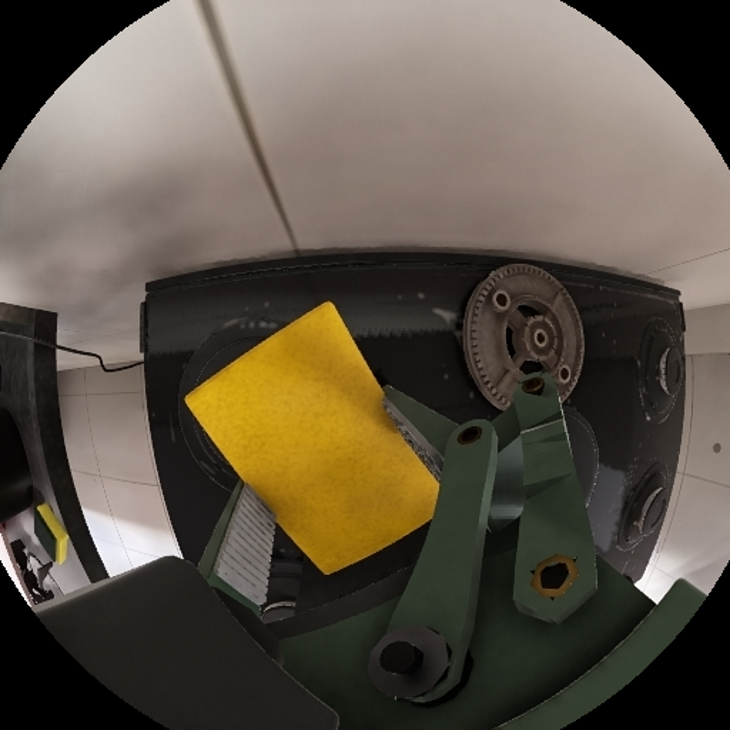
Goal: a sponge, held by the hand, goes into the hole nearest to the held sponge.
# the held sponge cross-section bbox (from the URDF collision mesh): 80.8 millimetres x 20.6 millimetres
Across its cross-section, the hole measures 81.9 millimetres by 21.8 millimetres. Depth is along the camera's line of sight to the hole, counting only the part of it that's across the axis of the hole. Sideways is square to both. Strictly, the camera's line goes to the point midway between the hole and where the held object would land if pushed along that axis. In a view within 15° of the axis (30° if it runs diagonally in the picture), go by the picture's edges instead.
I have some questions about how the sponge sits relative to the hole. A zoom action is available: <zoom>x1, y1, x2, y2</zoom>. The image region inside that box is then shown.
<zoom>150, 180, 580, 610</zoom>
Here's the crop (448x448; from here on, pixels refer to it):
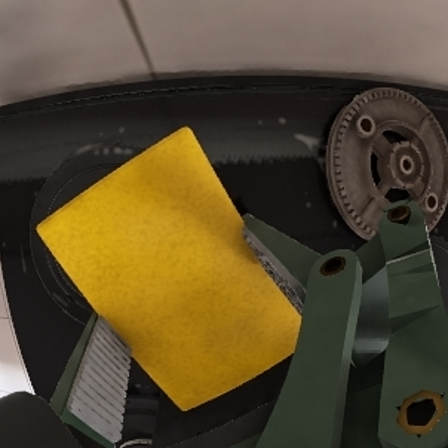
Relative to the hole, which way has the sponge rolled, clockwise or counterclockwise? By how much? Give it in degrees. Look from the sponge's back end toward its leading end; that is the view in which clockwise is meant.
0°
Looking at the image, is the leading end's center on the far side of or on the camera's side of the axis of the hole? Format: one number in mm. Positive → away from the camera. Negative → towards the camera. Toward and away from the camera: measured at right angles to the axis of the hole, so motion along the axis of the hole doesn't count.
6.7
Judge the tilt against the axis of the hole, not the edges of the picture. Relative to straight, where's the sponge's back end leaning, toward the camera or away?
It's leaning toward the camera.
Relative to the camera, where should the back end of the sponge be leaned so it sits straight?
Away from the camera
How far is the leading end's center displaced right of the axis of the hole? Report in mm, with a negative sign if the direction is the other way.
10.0
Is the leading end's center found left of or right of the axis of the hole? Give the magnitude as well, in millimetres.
10.0 mm right
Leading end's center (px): (246, 370)
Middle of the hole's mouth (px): (259, 413)
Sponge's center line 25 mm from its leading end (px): (221, 339)
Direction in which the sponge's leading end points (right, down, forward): [0.52, 0.85, 0.12]
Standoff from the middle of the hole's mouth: 24.8 mm
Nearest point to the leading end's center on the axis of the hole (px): (235, 386)
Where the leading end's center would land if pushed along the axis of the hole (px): (269, 396)
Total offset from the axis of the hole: 12.0 mm
